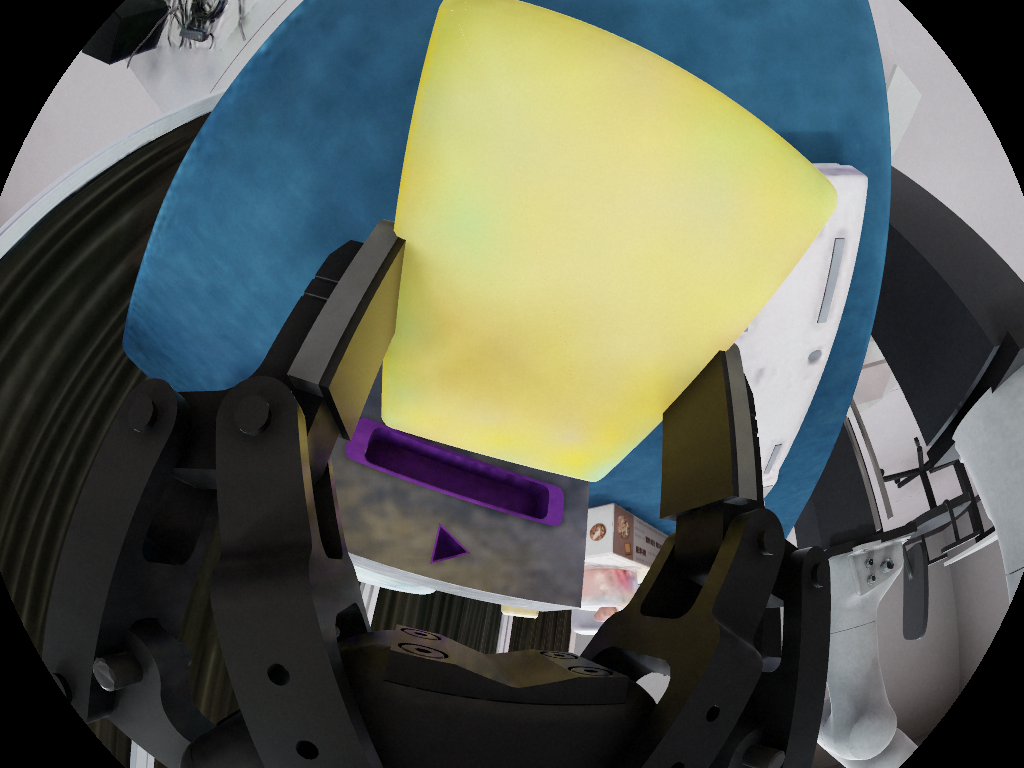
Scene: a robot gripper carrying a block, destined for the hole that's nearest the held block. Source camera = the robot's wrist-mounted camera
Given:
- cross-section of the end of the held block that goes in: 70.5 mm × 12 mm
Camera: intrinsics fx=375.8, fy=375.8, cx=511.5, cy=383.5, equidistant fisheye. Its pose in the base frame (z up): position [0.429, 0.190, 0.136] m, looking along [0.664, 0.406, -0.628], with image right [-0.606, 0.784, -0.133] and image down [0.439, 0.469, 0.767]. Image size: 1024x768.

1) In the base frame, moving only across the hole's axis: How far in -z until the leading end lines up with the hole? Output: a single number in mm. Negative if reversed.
-0.7
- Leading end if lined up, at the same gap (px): (492, 446)

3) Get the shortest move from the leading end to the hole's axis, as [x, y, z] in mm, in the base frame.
[0.1, -0.6, 0.7]

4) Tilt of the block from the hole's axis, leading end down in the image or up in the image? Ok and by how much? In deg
4.6 degrees down

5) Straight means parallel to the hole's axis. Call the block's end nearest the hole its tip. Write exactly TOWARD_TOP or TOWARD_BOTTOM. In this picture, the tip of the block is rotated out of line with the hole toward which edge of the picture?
TOWARD_BOTTOM
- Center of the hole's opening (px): (462, 476)

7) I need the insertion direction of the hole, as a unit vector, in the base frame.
[0.98, 0.21, 0.00]
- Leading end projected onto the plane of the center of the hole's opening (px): (464, 475)

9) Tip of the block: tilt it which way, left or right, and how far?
8.2° to the left

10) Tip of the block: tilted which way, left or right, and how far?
8.2° to the right
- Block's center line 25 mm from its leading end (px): (519, 395)
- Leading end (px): (494, 444)

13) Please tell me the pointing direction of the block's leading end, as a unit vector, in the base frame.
[0.93, 0.36, 0.06]
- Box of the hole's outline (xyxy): [361, 424, 550, 520]
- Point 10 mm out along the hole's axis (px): (471, 467)
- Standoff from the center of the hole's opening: 28.7 mm
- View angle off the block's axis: 33.9 degrees
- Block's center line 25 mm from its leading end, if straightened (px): (532, 405)
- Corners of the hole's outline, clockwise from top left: (375, 424), (550, 487), (546, 520), (361, 459)

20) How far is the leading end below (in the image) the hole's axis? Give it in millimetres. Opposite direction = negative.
-0.7

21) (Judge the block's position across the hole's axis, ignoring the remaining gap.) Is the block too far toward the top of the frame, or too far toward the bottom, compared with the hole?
Too far toward the top
